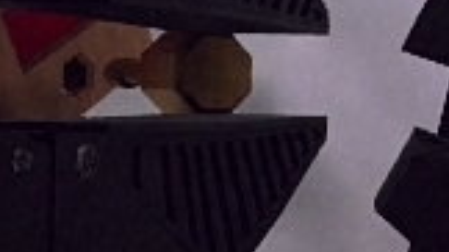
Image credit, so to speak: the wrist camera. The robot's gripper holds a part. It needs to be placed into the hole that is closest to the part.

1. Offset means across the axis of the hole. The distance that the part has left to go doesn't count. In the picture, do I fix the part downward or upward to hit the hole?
Fix it downward in the picture.
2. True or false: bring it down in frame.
True
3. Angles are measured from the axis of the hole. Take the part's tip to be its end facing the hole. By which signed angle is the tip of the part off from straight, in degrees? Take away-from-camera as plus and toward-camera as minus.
+26°
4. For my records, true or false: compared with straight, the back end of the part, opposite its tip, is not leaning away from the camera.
True
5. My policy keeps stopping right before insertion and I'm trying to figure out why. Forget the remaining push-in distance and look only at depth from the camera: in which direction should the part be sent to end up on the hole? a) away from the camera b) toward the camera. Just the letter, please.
a
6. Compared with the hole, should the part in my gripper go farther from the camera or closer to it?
It should go farther from the camera.
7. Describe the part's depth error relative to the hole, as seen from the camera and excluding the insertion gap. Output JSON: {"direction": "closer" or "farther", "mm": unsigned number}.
{"direction": "closer", "mm": 2}
